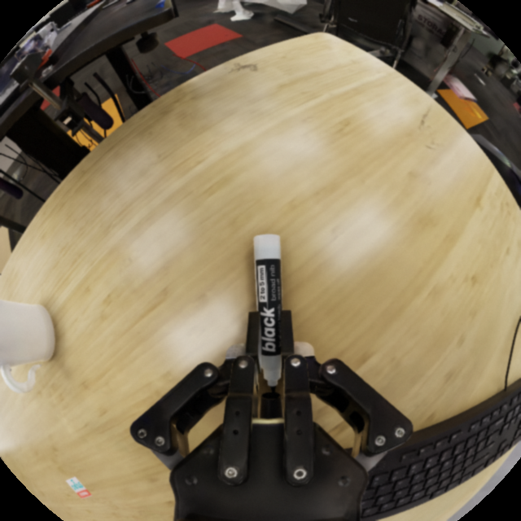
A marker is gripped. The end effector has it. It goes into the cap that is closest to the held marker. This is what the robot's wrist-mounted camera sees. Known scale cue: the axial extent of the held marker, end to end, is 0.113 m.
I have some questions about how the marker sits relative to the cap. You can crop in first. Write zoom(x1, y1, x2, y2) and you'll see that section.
zoom(230, 330, 330, 430)
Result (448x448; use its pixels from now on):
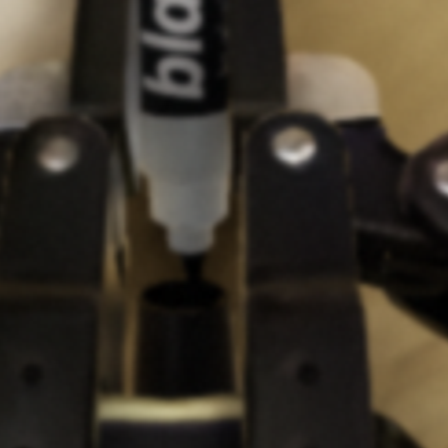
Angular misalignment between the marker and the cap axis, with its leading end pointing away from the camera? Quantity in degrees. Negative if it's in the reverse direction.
5
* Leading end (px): [192, 282]
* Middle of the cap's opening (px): [183, 294]
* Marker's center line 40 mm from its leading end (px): [184, 54]
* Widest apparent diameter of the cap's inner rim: 82 px
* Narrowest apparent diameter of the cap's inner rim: 31 px
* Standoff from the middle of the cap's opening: 1.5 mm
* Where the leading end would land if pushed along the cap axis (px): [192, 290]
